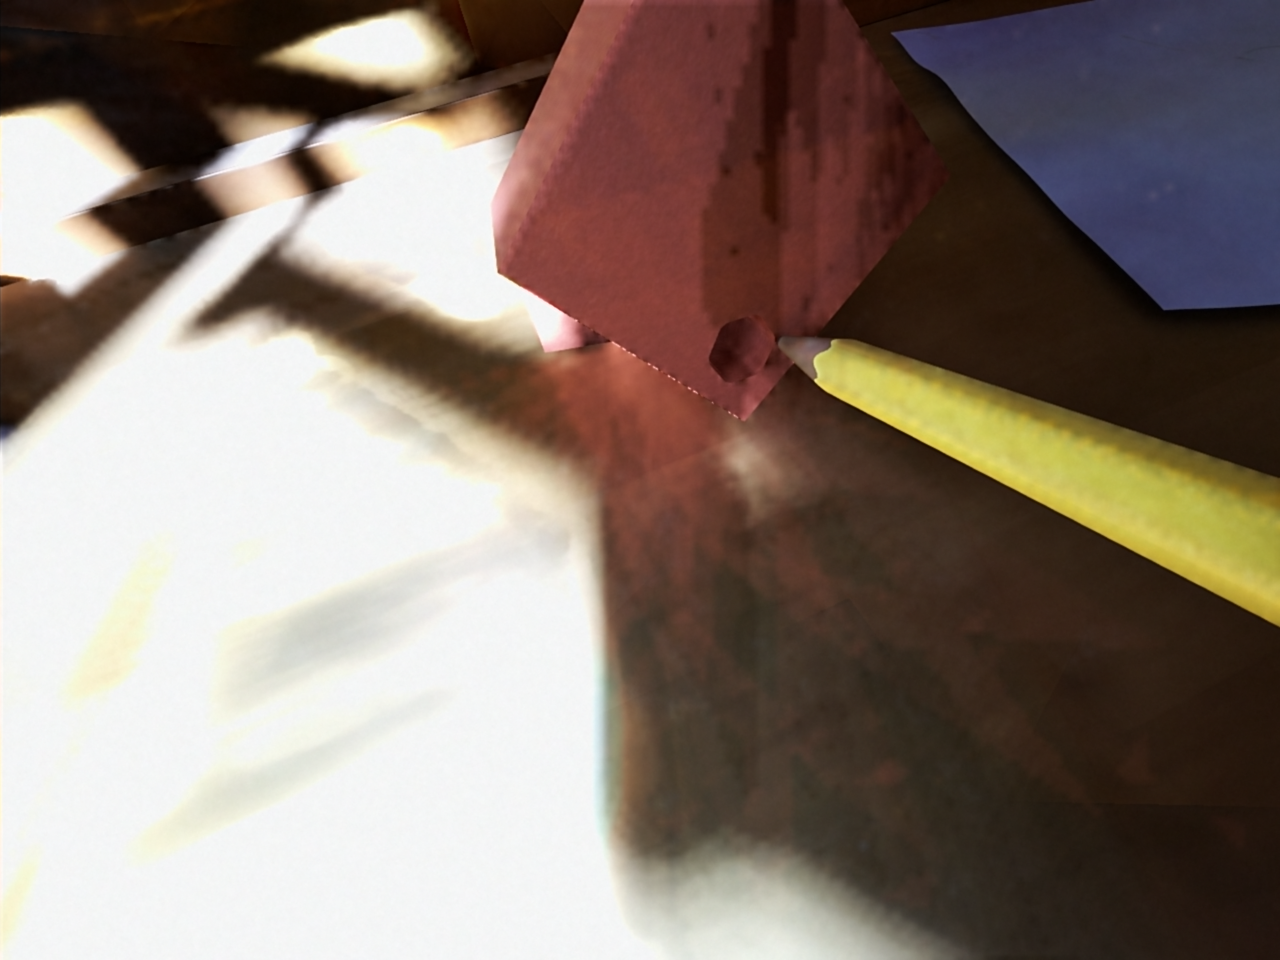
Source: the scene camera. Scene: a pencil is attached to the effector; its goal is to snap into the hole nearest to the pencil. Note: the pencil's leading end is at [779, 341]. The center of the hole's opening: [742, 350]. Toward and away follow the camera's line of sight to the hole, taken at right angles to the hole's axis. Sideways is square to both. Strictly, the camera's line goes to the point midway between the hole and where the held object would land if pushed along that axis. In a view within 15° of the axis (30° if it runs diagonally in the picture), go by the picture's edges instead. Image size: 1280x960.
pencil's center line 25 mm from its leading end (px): [882, 384]
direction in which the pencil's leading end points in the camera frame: [-0.24, -0.47, 0.85]
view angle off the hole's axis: 35 deg
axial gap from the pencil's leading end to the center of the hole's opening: 1.0 mm
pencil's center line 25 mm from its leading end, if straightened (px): [876, 414]
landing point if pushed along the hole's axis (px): [776, 338]
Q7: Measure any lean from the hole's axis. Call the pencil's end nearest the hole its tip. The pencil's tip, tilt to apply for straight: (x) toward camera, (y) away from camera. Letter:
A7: x
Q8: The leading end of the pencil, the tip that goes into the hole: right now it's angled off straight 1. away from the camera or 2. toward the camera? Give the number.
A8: 1
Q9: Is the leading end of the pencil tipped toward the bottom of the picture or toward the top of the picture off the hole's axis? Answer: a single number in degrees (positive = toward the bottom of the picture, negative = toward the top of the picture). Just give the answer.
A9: 7
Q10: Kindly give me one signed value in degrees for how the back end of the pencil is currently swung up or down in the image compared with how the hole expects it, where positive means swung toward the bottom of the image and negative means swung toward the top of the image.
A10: -7°
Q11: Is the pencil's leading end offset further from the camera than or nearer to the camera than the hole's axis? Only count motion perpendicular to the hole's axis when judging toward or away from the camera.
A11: further
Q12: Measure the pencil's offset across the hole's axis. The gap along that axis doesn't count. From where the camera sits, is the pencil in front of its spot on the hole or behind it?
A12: behind
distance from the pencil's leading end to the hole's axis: 6.4 mm
